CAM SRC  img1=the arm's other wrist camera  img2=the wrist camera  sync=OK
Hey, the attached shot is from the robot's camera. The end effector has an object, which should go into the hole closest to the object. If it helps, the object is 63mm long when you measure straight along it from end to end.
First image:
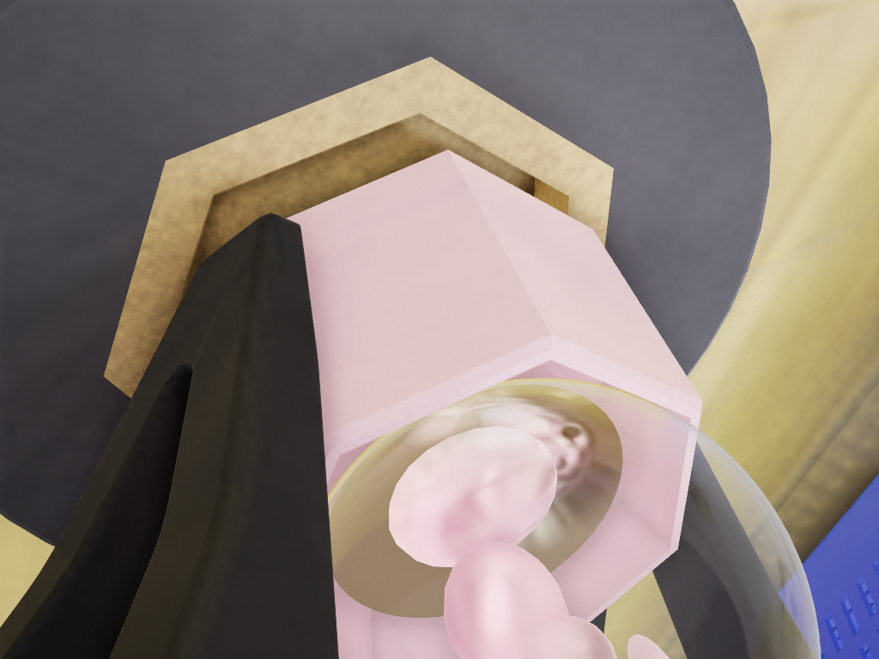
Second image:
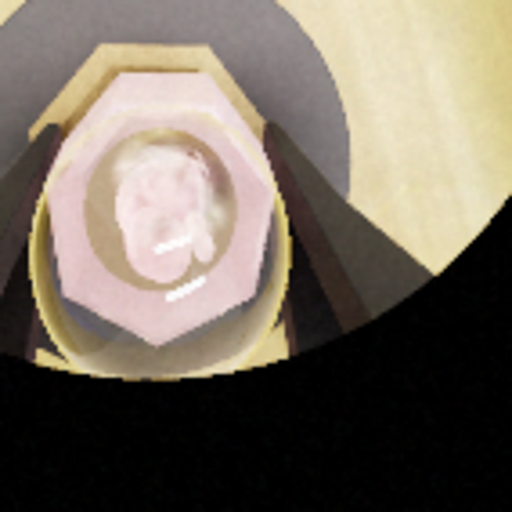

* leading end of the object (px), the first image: (407, 345)
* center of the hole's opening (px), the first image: (380, 314)
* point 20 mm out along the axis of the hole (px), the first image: (431, 430)
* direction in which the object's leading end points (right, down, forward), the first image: [-0.33, -0.57, 0.76]
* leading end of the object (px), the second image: (162, 168)
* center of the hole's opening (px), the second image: (151, 161)
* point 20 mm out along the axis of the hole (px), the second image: (151, 189)
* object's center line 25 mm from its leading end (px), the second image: (162, 199)
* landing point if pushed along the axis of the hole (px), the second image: (162, 162)
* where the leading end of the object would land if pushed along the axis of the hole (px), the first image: (397, 322)
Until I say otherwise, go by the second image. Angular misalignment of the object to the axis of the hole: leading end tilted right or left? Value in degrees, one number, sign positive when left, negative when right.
-1
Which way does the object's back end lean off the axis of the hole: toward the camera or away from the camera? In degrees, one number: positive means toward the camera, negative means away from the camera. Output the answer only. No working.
4
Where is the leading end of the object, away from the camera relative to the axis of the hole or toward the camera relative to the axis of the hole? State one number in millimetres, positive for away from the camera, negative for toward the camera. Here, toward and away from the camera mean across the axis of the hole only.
0
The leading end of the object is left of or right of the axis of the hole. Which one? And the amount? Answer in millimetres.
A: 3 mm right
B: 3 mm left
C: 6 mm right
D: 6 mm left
A
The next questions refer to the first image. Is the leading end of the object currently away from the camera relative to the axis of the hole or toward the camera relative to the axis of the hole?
away
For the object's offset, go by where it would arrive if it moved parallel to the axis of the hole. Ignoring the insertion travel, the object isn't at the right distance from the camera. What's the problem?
It's too far from the camera.
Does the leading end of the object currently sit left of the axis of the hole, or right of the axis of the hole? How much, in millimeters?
1 mm right
